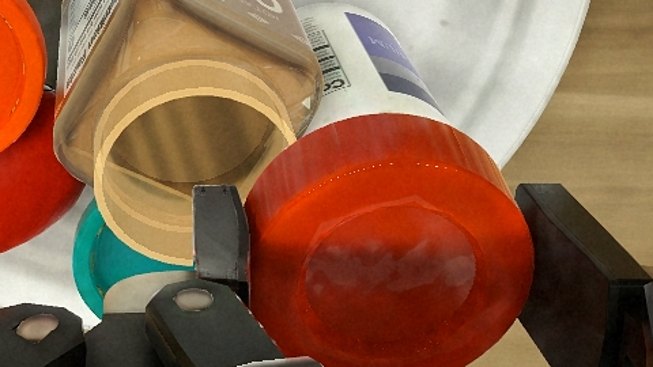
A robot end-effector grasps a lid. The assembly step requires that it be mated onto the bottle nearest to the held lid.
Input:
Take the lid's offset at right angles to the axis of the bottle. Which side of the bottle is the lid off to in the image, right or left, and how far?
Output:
Right, 25.6 mm

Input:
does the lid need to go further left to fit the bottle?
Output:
yes

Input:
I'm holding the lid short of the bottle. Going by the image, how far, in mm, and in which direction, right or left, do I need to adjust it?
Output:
25.6 mm, left

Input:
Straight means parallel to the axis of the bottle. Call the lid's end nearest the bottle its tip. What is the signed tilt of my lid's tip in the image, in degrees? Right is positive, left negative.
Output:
3°

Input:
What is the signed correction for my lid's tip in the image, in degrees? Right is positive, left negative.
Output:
-3°
